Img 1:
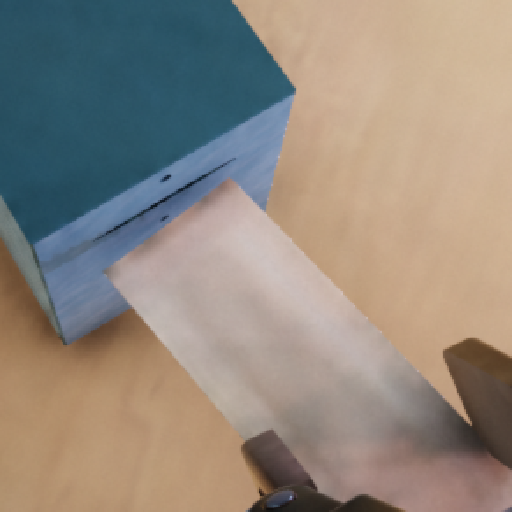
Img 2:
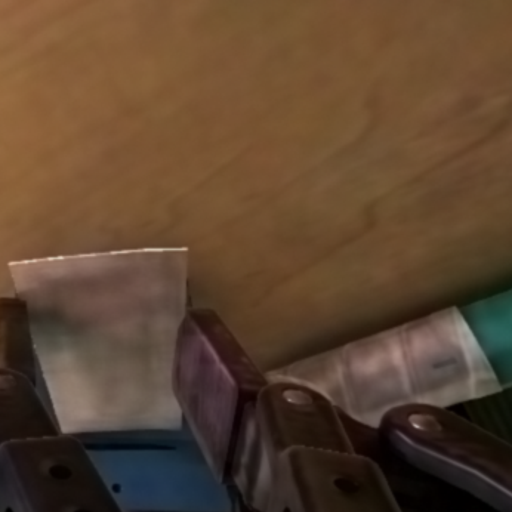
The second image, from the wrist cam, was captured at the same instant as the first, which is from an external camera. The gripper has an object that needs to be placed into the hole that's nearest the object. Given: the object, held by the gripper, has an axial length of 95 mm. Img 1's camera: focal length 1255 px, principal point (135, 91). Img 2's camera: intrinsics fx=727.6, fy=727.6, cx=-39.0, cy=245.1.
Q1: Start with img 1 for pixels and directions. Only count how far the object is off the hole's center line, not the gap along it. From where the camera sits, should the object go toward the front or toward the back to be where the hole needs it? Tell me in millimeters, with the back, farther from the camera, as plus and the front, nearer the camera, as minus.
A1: -3 mm
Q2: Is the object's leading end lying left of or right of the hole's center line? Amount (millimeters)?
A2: 3 mm left
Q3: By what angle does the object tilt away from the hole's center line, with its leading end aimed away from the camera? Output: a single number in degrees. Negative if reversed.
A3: 12
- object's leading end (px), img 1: (167, 224)
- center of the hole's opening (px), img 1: (164, 199)
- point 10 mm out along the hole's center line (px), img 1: (189, 236)
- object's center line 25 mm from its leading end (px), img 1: (239, 303)
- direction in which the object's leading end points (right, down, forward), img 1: [-0.59, -0.62, 0.52]
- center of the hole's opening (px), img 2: (113, 446)
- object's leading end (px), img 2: (120, 430)
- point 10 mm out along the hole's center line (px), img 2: (115, 428)
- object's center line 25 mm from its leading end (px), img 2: (115, 397)
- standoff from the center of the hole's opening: 4 mm
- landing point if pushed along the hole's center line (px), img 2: (120, 438)
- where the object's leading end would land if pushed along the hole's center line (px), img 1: (157, 208)
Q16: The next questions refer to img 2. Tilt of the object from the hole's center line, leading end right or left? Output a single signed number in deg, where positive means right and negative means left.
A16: 5
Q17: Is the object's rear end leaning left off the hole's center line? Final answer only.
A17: yes
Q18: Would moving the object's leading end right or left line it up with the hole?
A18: left
